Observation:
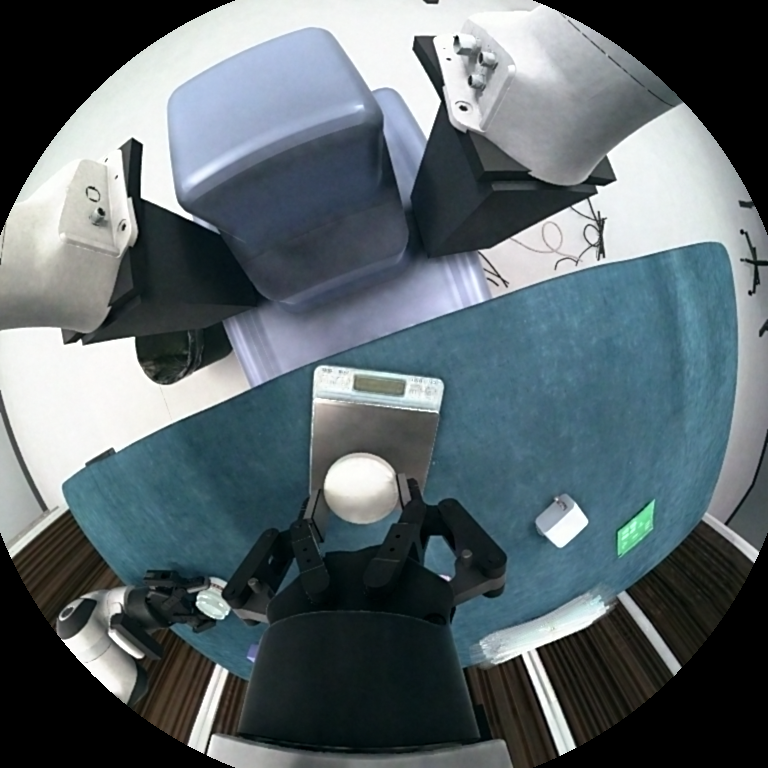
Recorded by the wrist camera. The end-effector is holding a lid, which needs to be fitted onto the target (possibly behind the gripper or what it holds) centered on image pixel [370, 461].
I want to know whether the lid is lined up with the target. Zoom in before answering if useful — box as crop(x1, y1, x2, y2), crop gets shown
crop(200, 280, 470, 550)
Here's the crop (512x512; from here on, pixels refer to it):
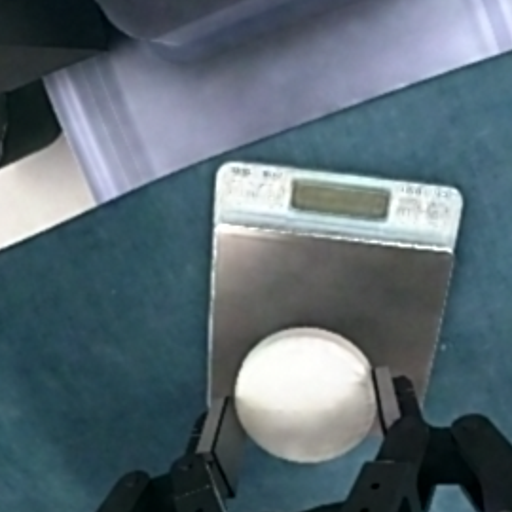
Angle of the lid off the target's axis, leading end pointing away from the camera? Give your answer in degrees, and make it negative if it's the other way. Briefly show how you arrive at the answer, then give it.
If it were straight, the lid would be seen about 34° from end-on
It's seen about 25° from end-on
Its back end leans 34 - 25 = 9° closer to the camera, so its leading end points farther from the camera
Answer: 9
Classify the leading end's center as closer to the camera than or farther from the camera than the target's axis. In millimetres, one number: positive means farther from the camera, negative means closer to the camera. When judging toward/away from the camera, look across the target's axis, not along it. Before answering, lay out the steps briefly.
Leading end at (306, 392), target at (323, 344)
Gap along the axis ≈ 29.0 mm
Pushed straight on, it lands at (309, 356)
Its miss has a component of 13.0 px farther from the camera
Scale that way ≈ 1.94 px/mm
Offset = 13.0 / 1.94 = 6.7 mm
Answer: 6.7
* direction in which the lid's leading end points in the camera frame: [-0.01, -0.08, 1.00]
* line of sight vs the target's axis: 29°
